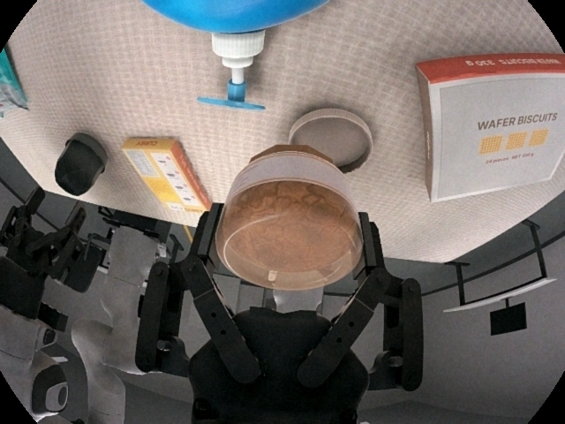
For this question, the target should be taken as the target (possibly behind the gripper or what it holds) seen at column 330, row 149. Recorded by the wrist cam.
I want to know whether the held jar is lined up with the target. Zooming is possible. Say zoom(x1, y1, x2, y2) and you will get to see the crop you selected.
zoom(150, 20, 430, 300)
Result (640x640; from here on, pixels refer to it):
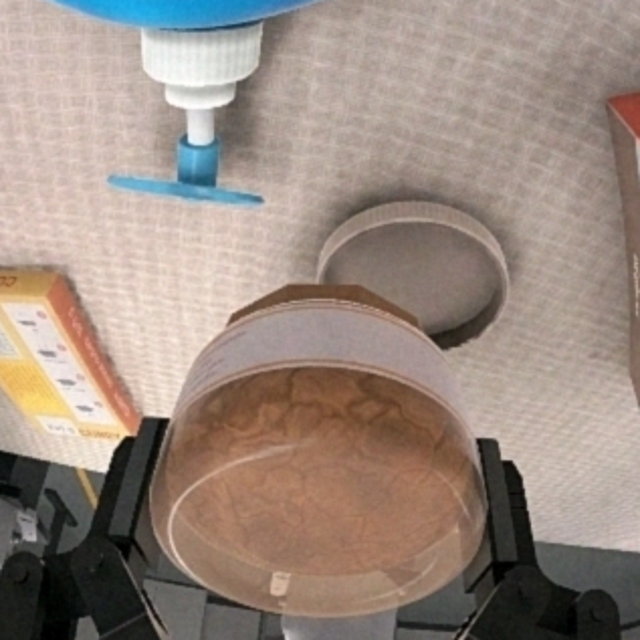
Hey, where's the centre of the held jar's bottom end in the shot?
[323, 386]
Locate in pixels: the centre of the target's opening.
[413, 296]
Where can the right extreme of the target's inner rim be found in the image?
[501, 302]
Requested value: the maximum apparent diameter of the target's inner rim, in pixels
181
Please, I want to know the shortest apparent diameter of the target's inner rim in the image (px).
131
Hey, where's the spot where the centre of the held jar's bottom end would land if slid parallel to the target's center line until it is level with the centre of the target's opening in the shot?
[336, 259]
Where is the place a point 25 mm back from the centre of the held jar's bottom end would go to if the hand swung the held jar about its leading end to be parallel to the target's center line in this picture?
[316, 454]
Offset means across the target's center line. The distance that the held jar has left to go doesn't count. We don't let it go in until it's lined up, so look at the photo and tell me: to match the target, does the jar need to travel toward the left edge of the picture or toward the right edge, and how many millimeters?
Toward the right edge, 31.7 mm
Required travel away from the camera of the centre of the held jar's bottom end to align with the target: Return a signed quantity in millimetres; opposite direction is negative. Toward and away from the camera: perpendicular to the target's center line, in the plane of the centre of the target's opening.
+19.1
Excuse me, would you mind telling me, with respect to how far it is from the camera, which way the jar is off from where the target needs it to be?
Too near the camera
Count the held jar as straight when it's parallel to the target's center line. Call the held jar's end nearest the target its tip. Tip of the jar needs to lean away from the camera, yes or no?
No
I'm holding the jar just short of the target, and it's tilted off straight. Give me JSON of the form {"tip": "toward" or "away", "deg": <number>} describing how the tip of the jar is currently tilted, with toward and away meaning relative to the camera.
{"tip": "away", "deg": 15}
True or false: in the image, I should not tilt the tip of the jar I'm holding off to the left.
True
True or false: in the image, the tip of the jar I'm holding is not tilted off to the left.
False
